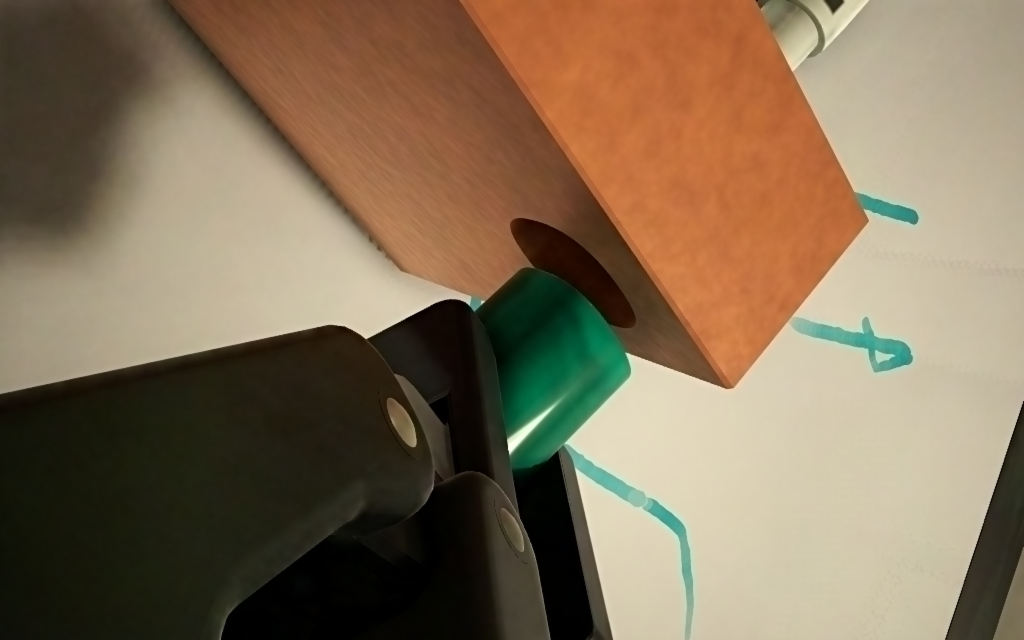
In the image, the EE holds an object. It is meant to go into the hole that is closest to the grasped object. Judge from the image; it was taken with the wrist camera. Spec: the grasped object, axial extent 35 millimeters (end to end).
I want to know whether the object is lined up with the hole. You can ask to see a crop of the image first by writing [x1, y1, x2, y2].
[440, 140, 760, 460]
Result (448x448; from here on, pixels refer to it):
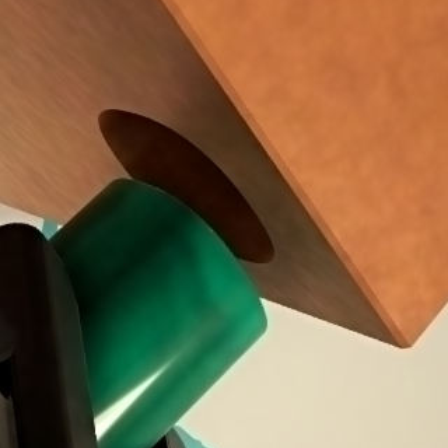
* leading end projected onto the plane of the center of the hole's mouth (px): (216, 223)
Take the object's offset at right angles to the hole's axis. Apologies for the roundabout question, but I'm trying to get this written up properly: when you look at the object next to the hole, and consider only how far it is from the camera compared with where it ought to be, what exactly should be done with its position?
Move it closer to the camera
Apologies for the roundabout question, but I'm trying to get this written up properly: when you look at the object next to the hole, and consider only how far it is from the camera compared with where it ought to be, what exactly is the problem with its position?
It's too far from the camera
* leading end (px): (189, 255)
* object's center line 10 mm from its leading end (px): (112, 329)
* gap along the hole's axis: 4 mm
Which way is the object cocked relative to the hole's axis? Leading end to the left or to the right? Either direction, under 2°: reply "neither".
right
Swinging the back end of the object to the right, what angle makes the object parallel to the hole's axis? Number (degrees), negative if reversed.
4
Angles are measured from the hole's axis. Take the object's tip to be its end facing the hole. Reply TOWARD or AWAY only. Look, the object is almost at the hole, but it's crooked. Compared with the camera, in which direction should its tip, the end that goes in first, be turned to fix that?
TOWARD
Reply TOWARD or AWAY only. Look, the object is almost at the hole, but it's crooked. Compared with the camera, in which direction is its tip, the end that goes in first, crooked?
AWAY
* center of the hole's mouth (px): (184, 187)
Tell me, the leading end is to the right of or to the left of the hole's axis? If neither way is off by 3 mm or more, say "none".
right
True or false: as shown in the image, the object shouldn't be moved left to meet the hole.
False
